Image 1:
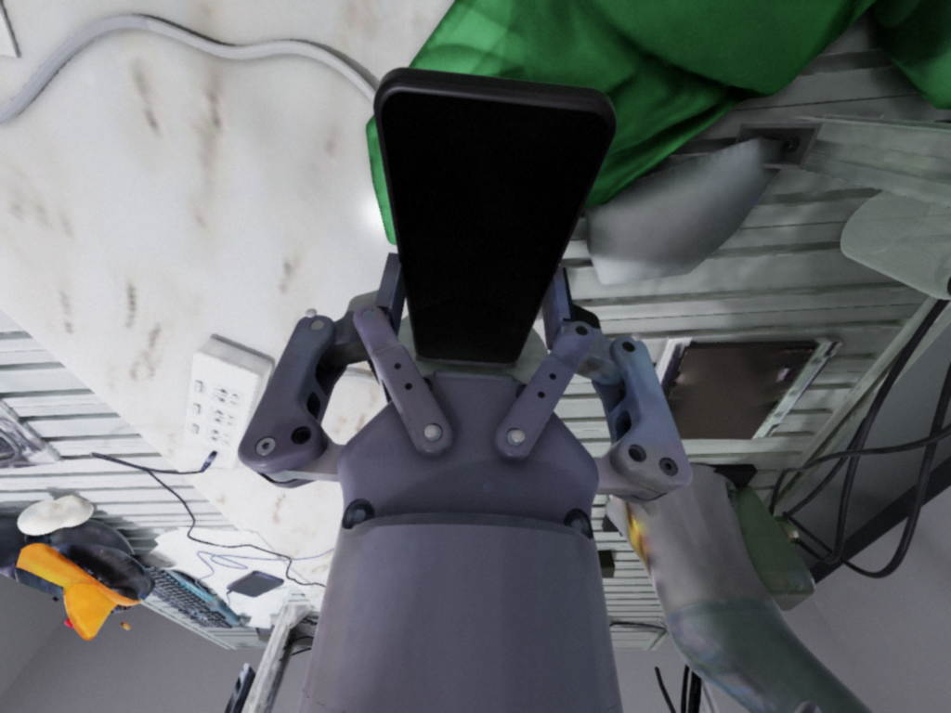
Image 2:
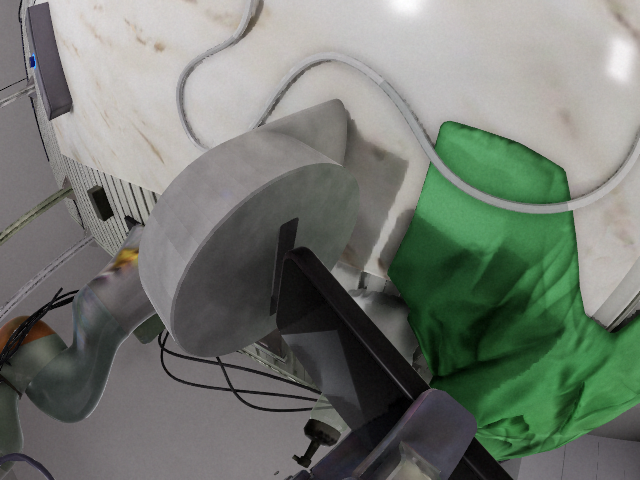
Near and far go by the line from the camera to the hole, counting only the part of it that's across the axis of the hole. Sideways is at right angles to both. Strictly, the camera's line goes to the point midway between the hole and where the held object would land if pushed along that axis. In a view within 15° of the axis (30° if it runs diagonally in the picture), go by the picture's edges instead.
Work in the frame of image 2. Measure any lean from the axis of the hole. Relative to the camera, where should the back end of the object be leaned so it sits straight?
Away from the camera

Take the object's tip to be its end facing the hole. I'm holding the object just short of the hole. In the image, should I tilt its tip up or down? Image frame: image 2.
Down

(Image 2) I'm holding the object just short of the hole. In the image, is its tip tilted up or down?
Up

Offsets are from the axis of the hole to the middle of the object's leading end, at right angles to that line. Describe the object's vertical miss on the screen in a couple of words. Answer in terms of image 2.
Too far down

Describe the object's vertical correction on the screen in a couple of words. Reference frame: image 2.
Move it up

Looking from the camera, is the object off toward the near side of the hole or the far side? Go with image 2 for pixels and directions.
Near side
